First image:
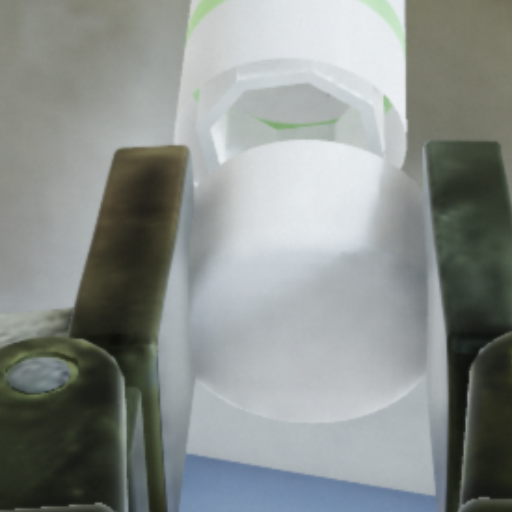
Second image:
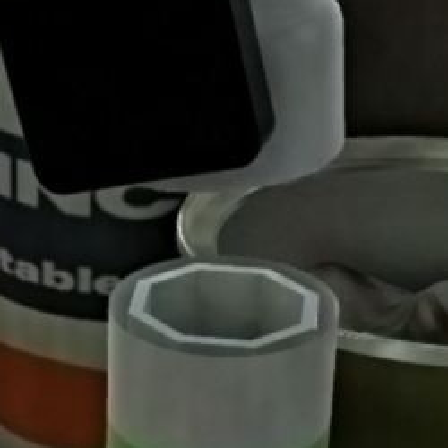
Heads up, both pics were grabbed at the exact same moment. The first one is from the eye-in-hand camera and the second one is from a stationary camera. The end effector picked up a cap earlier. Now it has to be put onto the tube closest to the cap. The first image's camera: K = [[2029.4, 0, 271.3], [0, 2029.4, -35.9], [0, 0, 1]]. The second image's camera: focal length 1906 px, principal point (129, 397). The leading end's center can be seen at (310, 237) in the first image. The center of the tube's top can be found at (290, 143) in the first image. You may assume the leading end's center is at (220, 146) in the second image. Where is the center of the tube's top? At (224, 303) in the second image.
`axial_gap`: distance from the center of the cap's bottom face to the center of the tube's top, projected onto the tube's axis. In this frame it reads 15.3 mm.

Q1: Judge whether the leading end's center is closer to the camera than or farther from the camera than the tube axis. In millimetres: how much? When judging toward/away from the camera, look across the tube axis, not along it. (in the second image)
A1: 2.7 mm farther

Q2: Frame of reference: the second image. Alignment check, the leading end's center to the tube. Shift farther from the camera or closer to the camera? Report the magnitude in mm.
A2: 2.7 mm closer

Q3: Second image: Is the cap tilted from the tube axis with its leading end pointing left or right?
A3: Right

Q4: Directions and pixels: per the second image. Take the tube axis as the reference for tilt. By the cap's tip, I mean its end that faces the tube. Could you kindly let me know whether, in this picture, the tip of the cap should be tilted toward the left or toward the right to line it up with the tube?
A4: The tip should be tilted toward the left.

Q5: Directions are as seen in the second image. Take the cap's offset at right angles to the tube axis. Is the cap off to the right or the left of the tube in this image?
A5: The left

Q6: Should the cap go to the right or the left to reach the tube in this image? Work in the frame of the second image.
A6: The right
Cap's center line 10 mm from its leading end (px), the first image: (307, 307)
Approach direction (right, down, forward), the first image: [0.03, -0.60, 0.80]
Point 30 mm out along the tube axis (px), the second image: (239, 6)
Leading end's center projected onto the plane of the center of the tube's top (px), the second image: (213, 291)
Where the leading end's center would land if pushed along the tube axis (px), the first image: (312, 131)

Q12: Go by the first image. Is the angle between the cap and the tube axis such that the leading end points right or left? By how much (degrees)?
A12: 1° right

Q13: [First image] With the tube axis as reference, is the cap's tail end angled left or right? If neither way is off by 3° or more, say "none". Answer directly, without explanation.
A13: none
